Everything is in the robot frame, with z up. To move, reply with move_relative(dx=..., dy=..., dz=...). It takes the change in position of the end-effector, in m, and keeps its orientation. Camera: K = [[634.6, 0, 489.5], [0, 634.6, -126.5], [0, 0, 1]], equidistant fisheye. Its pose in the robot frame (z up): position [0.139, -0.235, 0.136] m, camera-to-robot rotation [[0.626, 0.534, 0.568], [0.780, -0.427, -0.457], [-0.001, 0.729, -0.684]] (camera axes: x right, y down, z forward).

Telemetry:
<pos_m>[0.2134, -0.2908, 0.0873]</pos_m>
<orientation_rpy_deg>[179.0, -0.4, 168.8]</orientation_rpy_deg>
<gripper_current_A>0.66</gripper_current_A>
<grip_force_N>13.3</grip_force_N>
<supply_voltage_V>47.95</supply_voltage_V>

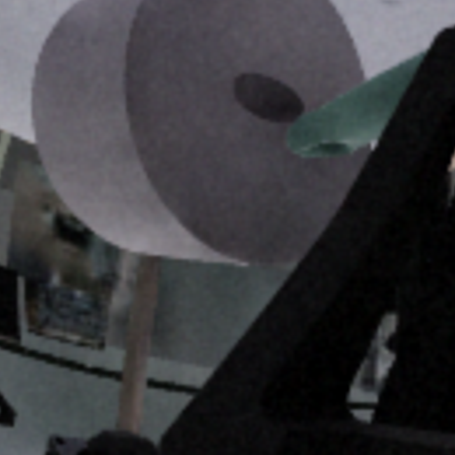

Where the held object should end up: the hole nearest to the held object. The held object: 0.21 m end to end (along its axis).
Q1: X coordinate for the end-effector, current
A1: 0.2134
